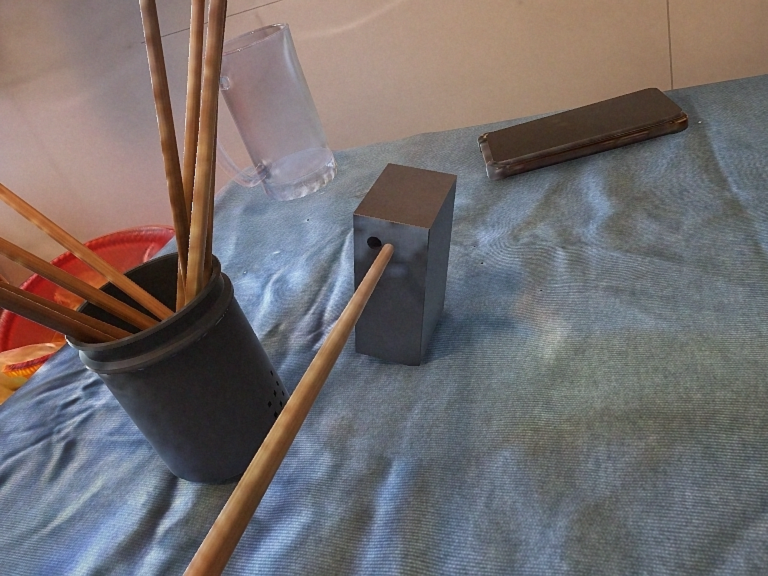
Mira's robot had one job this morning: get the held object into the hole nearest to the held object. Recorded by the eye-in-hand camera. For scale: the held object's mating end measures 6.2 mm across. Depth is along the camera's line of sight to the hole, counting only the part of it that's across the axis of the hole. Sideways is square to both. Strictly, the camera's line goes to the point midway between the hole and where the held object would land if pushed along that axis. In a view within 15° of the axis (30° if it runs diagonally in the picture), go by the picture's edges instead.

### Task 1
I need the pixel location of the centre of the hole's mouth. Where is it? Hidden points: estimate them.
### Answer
(374, 243)

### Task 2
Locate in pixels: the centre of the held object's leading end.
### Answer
(389, 247)

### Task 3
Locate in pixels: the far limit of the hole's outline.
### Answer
(371, 248)

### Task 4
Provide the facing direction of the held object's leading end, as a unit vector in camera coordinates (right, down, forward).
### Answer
[0.23, -0.45, 0.86]

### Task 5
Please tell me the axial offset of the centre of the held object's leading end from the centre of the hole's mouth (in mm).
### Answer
2.6 mm

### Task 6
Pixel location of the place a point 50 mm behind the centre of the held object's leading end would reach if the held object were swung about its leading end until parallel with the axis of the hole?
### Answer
(353, 309)

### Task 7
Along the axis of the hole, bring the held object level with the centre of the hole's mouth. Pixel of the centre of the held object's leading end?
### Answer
(390, 245)

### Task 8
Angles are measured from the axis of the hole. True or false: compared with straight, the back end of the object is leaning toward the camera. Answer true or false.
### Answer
true

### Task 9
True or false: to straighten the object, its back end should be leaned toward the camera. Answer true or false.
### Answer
false

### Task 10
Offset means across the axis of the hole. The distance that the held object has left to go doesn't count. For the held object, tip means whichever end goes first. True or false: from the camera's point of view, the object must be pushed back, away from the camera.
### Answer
True

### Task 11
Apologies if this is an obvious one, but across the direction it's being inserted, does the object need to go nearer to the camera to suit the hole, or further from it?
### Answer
further

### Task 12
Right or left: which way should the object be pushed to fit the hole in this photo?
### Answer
It should be pushed to the left.

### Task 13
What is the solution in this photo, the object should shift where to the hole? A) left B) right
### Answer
A
